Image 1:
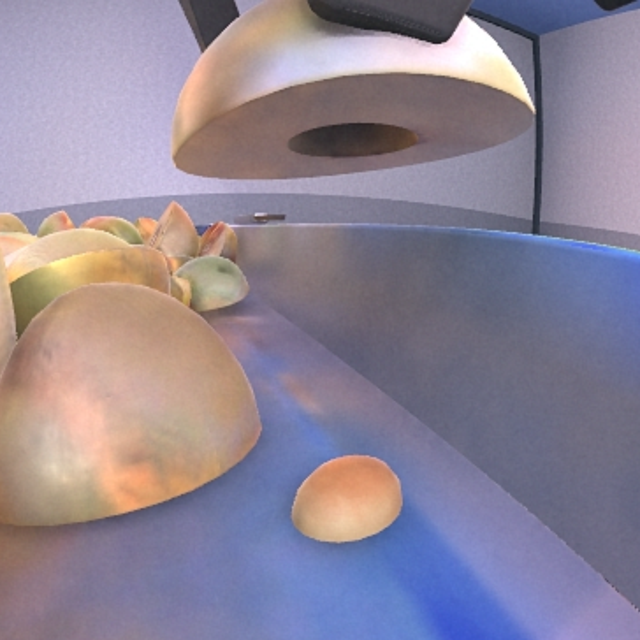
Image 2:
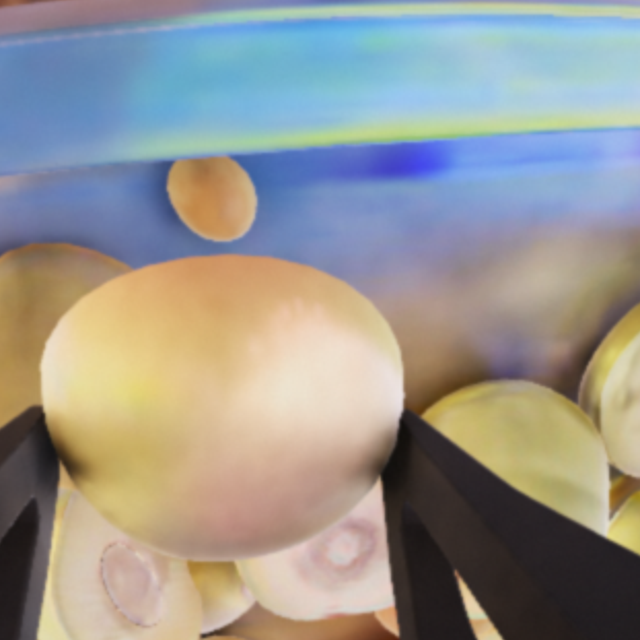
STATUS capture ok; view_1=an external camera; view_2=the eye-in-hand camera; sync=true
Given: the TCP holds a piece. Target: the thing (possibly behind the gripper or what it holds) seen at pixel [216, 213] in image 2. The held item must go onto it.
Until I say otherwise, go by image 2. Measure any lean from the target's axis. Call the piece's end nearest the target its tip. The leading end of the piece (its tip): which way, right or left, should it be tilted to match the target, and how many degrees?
Left, 8°
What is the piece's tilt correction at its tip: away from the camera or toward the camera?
The tip needs 6° away from the camera.
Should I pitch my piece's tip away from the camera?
Yes.
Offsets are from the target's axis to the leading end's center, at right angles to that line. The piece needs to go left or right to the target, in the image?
Right
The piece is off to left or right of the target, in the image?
Left
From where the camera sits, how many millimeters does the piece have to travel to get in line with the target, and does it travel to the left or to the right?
5.2 mm, to the right
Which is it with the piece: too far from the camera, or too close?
Too close to the camera, 1.0 mm.
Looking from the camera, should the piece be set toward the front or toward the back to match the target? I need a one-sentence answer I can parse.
It should be set toward the back.
